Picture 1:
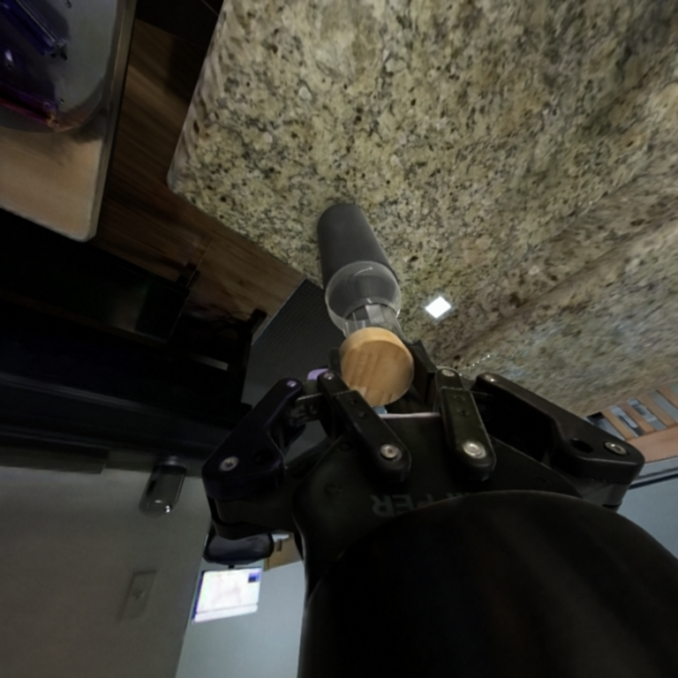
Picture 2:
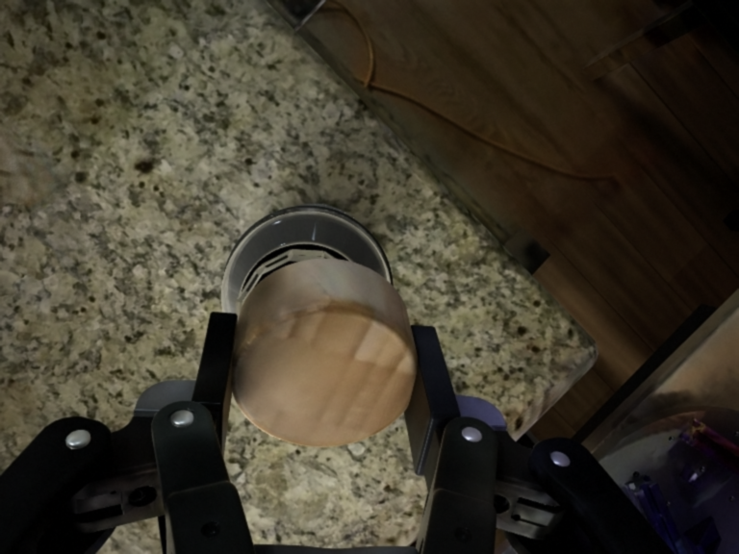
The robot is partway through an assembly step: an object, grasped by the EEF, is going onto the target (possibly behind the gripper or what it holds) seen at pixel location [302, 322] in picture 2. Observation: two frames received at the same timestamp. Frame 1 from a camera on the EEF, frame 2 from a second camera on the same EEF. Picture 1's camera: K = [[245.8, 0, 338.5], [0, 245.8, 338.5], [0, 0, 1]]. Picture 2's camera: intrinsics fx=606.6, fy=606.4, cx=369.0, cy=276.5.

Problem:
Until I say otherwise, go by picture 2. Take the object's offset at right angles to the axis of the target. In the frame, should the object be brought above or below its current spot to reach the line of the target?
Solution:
Below

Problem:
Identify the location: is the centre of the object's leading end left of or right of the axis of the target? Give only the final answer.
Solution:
right

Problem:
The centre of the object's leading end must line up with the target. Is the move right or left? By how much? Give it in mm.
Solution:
6.8 mm left

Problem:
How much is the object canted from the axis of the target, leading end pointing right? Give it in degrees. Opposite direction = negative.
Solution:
-1

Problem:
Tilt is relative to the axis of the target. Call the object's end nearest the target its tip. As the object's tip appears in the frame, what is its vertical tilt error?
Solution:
Tip tilted up

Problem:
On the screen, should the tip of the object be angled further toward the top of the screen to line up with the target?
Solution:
No
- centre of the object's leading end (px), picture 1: (370, 359)
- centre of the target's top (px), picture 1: (375, 342)
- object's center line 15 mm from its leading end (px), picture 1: (374, 368)
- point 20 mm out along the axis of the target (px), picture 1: (381, 362)
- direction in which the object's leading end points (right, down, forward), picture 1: [-0.04, -0.33, 0.94]
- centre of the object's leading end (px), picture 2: (324, 330)
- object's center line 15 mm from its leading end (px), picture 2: (325, 363)
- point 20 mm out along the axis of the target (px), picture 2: (300, 336)
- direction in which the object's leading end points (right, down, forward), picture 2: [-0.08, -0.54, 0.84]
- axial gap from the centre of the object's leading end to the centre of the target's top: 15.3 mm
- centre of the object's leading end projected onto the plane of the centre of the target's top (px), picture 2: (324, 319)
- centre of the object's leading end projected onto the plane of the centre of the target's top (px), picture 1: (367, 344)

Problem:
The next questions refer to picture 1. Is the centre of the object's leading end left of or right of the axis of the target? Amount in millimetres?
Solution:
6.8 mm left

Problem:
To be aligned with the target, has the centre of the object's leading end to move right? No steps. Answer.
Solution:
yes
